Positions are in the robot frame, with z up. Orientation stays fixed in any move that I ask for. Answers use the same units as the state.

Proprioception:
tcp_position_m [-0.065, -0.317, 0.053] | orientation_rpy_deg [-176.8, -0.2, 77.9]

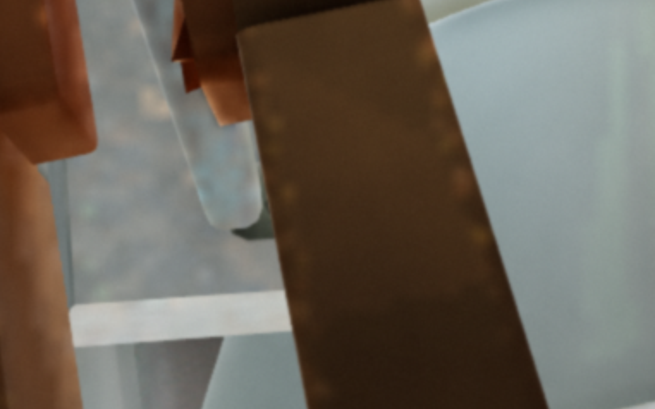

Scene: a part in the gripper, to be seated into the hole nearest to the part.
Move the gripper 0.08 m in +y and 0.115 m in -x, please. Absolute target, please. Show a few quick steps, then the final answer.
Now at [-0.065, -0.317, 0.053]
Move by [-0.115, 0.080, 0.000]
x: -0.065 - 0.115 = -0.180
y: -0.317 + 0.080 = -0.237
z: 0.053 + 0.000 = 0.053
Final answer: [-0.180, -0.237, 0.053]

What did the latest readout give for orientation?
[-176.8, -0.2, 77.9]
